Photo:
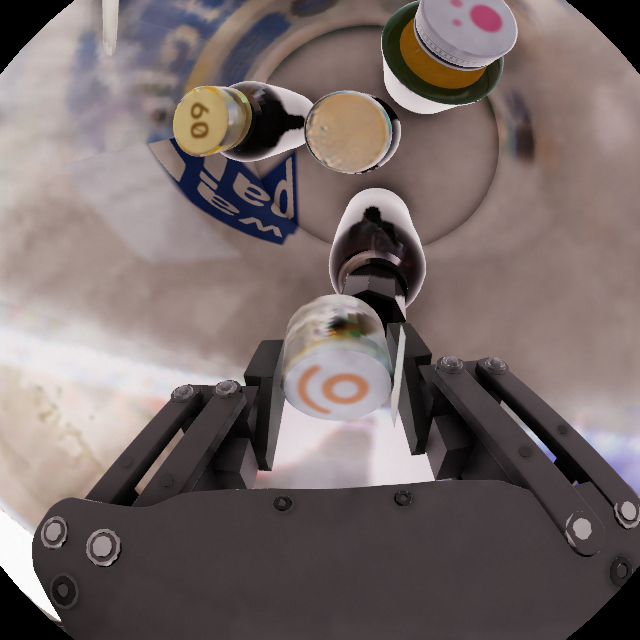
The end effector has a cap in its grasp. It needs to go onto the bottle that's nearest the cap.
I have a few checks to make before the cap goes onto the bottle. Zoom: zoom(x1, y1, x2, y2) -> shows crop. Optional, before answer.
zoom(270, 230, 460, 420)
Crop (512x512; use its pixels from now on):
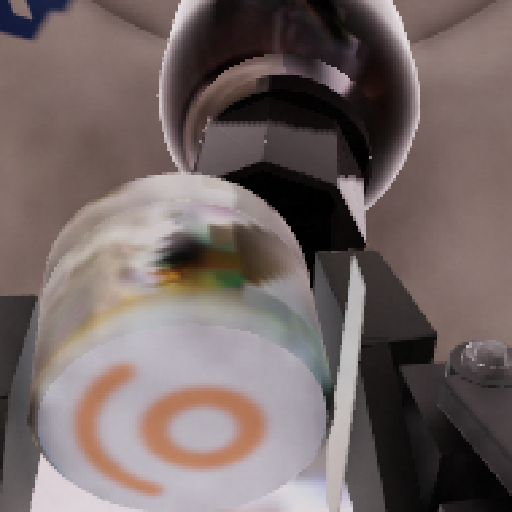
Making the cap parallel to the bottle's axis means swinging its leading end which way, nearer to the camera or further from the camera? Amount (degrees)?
Nearer, 5°
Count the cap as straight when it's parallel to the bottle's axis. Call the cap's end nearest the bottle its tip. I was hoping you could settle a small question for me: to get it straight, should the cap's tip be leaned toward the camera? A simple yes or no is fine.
Yes
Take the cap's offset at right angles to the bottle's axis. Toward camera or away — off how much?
3.1 mm toward the camera.
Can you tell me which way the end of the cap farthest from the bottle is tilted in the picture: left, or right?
Right
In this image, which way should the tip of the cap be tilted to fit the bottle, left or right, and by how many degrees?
Right, 11 degrees
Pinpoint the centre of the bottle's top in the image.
(267, 244)
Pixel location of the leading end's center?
(176, 294)
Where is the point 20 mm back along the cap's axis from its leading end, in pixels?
(182, 423)
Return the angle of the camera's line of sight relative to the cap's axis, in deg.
39°
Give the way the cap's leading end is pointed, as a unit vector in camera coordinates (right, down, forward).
[0.02, -0.57, 0.82]
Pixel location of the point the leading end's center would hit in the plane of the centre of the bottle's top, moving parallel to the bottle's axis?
(195, 213)
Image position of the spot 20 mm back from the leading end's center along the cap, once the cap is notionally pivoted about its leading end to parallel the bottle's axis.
(143, 430)
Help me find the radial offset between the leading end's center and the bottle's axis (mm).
10.6 mm
